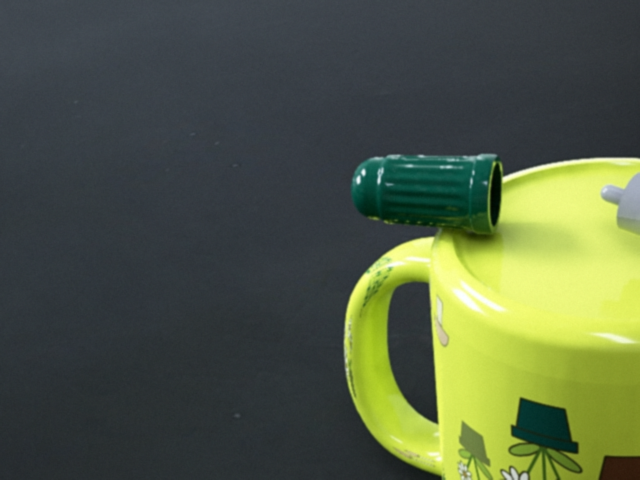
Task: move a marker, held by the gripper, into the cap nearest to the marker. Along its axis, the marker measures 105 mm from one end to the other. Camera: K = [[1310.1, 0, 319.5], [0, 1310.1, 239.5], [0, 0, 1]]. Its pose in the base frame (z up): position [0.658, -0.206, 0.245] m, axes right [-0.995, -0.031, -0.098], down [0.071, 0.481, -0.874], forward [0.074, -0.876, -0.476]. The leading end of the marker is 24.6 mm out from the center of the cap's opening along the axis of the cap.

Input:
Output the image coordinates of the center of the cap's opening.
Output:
(495, 194)
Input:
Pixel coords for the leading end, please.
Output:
(601, 190)
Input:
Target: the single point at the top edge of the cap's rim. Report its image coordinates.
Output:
(497, 162)
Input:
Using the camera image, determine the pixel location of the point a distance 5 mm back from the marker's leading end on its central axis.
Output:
(621, 197)
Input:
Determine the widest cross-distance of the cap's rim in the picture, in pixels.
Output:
64 px
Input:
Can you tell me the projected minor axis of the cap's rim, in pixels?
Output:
11 px
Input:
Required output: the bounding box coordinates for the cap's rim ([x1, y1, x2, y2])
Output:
[489, 162, 501, 226]
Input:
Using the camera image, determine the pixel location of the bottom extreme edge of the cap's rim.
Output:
(493, 226)
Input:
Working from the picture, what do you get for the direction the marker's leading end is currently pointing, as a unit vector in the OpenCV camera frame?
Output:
[-0.77, -0.33, 0.54]
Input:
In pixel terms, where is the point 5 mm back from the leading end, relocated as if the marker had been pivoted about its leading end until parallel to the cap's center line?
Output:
(624, 191)
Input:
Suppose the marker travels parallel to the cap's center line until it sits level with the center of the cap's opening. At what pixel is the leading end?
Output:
(492, 185)
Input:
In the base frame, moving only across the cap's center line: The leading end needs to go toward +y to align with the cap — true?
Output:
No
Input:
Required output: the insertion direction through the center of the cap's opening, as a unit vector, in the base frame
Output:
[0.96, -0.27, 0.00]
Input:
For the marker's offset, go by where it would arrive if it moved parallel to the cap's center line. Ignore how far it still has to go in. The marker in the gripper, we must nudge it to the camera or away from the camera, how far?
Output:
Away from the camera, 4.5 mm.
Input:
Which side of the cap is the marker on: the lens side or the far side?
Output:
the lens side
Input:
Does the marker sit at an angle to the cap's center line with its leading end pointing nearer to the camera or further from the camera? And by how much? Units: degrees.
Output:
Further, 17 degrees
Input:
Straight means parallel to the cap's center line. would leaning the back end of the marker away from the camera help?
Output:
yes
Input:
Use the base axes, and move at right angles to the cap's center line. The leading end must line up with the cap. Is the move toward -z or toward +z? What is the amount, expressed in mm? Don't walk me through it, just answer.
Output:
-z, 4.0 mm
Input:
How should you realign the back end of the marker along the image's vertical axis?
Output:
Tilt it up
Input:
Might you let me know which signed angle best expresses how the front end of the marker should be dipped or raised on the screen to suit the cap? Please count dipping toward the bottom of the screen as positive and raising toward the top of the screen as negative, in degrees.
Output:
+15°
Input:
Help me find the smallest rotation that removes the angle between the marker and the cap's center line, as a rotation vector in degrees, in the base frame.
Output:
[2, 6, 22]
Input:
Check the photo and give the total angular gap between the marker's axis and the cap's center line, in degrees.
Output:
23 degrees
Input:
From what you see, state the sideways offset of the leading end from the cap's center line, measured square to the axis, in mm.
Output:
5.0 mm
